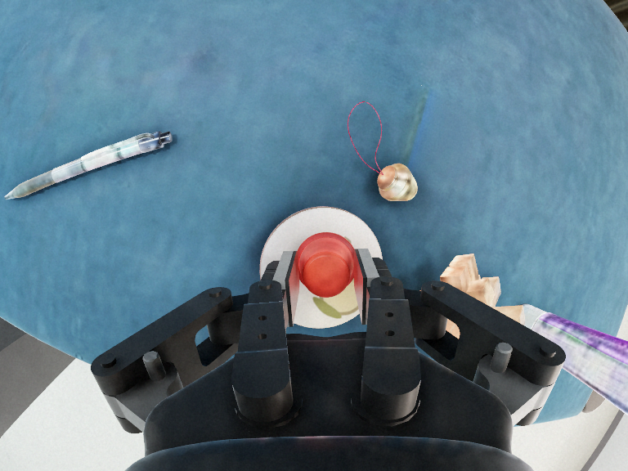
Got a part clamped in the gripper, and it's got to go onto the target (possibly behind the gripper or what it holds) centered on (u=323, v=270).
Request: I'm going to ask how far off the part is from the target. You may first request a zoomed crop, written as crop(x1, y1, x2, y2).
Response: crop(200, 120, 440, 360)
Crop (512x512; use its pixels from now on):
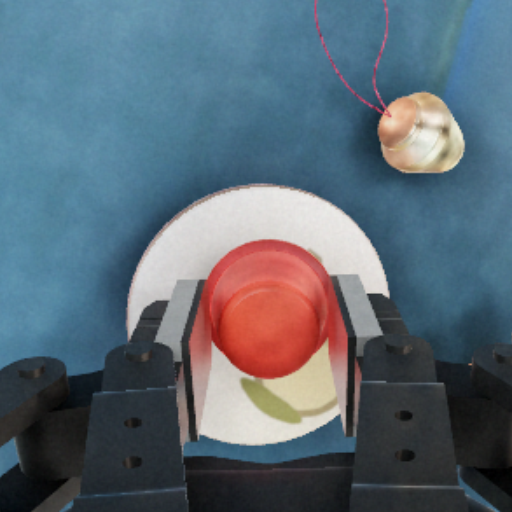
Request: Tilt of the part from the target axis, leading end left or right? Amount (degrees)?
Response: right, 11°
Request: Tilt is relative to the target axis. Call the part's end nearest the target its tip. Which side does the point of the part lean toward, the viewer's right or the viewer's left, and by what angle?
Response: The viewer's right, 11°
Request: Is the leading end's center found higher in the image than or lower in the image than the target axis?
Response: higher
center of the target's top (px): (264, 321)
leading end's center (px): (268, 305)
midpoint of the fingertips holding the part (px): (269, 326)
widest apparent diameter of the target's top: 268 px
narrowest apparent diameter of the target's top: 254 px
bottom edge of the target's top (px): (263, 446)
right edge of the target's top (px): (391, 315)
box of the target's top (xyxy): [128, 185, 391, 445]
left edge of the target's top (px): (127, 326)
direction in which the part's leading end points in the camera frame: [0.04, -0.14, 0.99]
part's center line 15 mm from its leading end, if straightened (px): (282, 318)
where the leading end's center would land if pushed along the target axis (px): (263, 299)
